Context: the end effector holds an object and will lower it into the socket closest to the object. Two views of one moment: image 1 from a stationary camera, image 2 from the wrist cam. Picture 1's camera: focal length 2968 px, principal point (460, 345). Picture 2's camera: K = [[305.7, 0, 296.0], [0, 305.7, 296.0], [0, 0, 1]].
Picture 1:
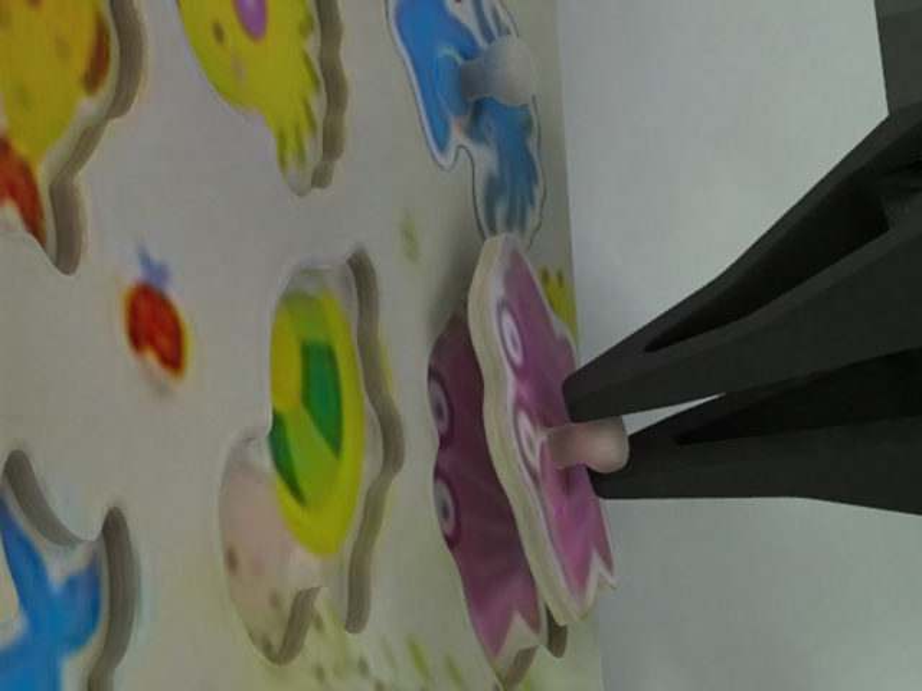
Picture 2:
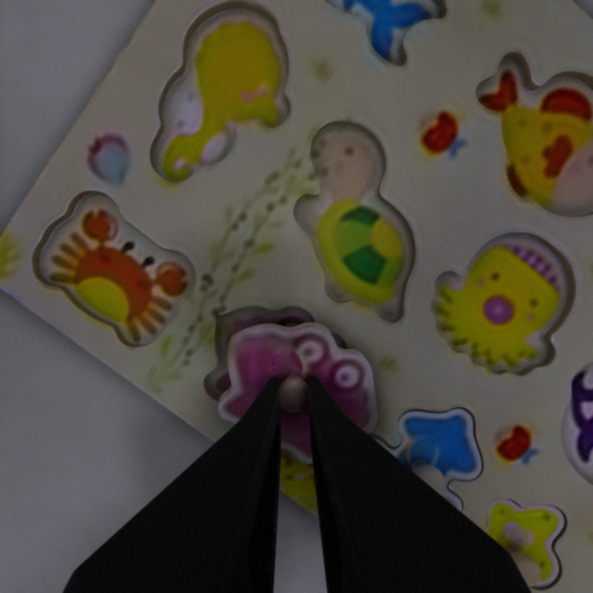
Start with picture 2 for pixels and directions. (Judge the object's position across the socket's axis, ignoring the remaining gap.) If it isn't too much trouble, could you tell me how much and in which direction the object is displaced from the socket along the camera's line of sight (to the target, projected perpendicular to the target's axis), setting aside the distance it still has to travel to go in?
4.3 mm away from the camera

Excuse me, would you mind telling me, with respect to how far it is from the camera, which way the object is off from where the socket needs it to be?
Too far from the camera

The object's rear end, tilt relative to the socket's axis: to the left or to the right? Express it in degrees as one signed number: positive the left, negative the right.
-1

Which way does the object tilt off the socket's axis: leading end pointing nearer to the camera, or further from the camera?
nearer

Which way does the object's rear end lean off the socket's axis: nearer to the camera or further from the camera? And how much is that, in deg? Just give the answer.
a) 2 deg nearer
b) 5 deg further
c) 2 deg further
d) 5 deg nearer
b

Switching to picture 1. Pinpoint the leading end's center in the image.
(532, 433)

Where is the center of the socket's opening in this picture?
(496, 491)

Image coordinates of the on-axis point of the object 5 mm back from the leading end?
(560, 426)

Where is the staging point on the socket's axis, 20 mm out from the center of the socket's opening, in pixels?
(610, 468)

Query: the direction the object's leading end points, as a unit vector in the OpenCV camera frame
[-0.93, 0.25, 0.27]

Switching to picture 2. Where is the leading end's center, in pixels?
(298, 387)

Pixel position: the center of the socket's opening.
(281, 370)

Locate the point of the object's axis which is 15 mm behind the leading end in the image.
(300, 408)

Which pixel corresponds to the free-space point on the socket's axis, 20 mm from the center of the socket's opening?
(279, 390)

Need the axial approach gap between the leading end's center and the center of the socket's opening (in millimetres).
7.4 mm

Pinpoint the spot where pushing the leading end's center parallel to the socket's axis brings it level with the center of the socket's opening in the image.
(298, 380)

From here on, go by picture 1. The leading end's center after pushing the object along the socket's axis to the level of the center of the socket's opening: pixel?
(490, 442)

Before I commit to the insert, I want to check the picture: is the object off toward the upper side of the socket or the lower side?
It's off toward the upper side in the picture.
